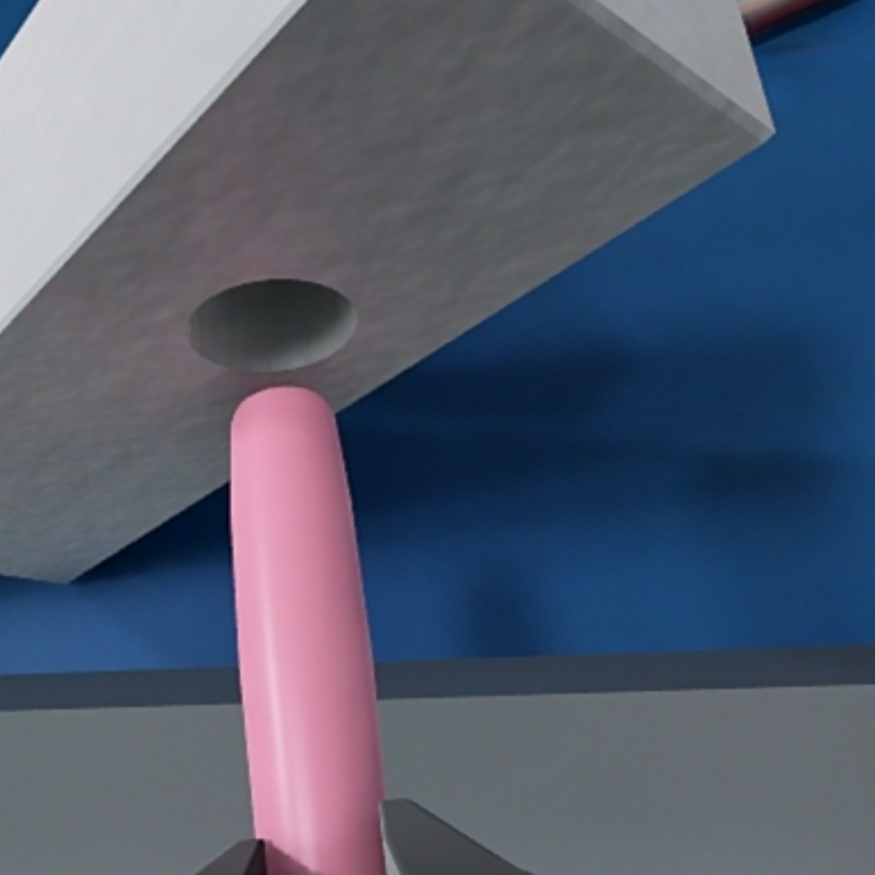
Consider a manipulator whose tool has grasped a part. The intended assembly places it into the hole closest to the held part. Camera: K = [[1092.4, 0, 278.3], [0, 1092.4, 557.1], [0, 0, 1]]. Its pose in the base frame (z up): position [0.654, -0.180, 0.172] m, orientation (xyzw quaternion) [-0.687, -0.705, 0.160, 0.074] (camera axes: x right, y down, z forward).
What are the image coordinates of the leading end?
(282, 412)
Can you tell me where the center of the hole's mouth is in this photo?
(272, 328)
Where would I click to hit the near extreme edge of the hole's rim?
(267, 279)
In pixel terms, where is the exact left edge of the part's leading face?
(230, 417)
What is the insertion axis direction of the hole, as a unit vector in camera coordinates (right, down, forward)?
[-0.08, -0.94, 0.34]
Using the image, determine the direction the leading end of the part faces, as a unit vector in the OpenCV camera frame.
[-0.08, -0.91, 0.41]
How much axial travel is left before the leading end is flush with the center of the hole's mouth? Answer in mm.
4.1 mm
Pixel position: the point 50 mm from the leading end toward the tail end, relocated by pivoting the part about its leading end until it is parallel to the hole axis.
(323, 867)
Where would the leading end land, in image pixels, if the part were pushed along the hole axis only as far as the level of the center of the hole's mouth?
(279, 381)
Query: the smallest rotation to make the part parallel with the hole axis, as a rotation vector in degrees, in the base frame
[-1, 5, -1]
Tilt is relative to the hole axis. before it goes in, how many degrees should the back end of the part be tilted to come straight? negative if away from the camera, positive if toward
-5°
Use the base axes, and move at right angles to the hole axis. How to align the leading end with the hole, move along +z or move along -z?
+z
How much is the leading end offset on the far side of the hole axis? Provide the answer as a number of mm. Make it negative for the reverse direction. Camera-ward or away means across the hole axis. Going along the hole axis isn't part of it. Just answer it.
11.3
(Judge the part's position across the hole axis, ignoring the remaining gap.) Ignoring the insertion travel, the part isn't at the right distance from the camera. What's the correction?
Bring it closer to the camera.
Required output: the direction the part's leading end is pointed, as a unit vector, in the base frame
[-0.99, -0.14, -0.08]
